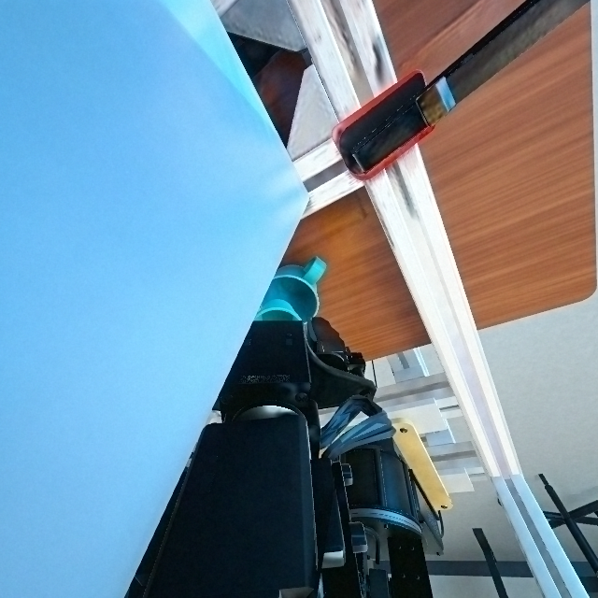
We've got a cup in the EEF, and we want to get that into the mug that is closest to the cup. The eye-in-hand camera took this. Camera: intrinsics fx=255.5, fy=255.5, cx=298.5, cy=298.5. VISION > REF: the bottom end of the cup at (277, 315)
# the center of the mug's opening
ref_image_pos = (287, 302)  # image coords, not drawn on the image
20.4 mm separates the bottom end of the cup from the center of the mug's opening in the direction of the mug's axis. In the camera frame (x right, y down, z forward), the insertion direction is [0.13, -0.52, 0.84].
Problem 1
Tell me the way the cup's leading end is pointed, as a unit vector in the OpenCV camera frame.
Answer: [-0.07, -0.22, 0.97]

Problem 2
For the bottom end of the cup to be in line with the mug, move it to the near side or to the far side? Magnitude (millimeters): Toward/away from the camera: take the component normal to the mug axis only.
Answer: near side, 2 mm

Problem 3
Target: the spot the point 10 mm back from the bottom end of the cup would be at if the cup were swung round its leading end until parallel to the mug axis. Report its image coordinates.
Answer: (275, 322)

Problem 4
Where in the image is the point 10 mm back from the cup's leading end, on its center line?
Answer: (277, 318)

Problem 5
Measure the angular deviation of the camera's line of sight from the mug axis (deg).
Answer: 34 deg

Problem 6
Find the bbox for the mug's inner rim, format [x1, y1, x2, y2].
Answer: [259, 277, 316, 325]

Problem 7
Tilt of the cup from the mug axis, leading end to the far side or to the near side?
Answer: far side

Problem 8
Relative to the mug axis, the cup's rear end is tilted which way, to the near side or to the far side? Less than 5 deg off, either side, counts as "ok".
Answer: near side

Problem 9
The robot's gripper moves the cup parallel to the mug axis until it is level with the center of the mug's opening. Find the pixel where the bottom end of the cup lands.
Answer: (281, 303)

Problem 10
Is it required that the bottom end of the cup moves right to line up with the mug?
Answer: yes

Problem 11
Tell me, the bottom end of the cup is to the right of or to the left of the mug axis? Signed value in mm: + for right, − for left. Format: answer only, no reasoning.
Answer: -5
